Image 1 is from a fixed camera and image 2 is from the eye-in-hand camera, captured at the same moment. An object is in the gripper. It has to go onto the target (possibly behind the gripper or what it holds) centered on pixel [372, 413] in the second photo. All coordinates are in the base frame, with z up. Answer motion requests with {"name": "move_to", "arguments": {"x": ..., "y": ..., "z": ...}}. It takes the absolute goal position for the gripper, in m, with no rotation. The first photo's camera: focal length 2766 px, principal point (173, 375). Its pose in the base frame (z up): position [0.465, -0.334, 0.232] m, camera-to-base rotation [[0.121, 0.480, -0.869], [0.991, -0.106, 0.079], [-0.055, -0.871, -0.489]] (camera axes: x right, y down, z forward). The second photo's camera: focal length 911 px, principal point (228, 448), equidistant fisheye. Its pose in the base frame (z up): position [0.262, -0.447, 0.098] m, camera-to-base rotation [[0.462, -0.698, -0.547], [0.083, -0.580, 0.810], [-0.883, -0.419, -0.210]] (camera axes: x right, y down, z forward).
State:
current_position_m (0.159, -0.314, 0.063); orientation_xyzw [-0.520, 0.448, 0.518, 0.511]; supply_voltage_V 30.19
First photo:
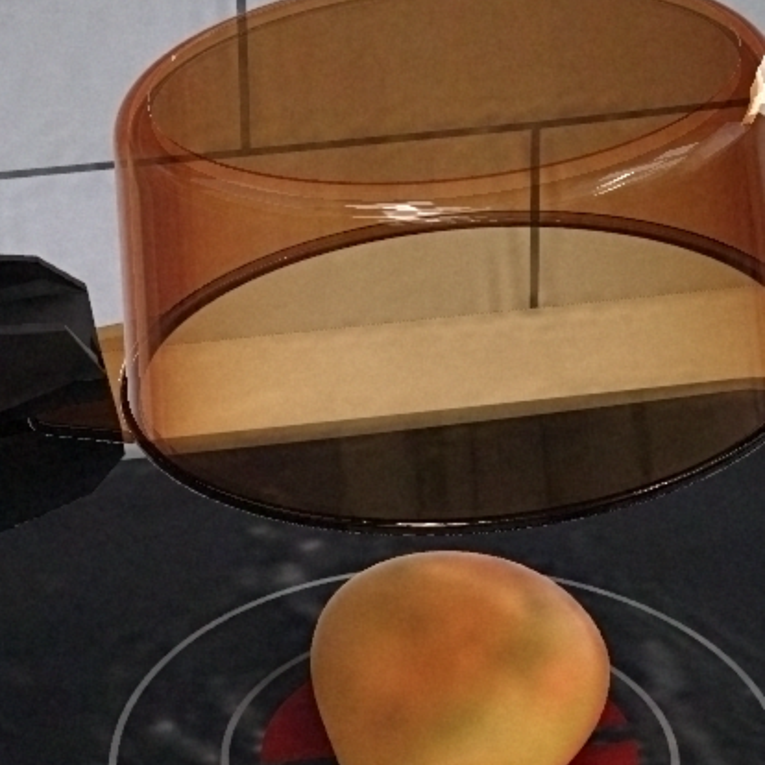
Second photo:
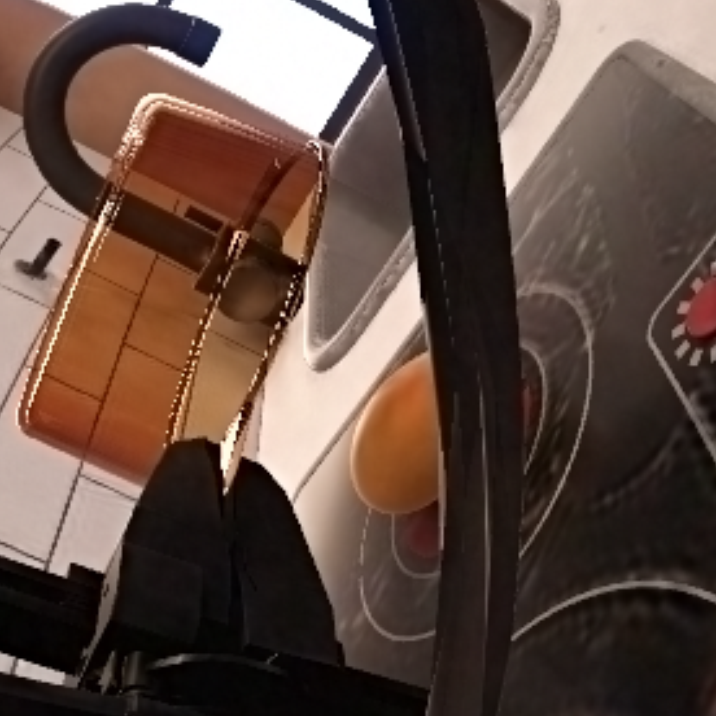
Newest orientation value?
[-0.520, 0.448, 0.518, 0.511]

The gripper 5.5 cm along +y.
{"name": "move_to", "arguments": {"x": 0.159, "y": -0.259, "z": 0.063}}
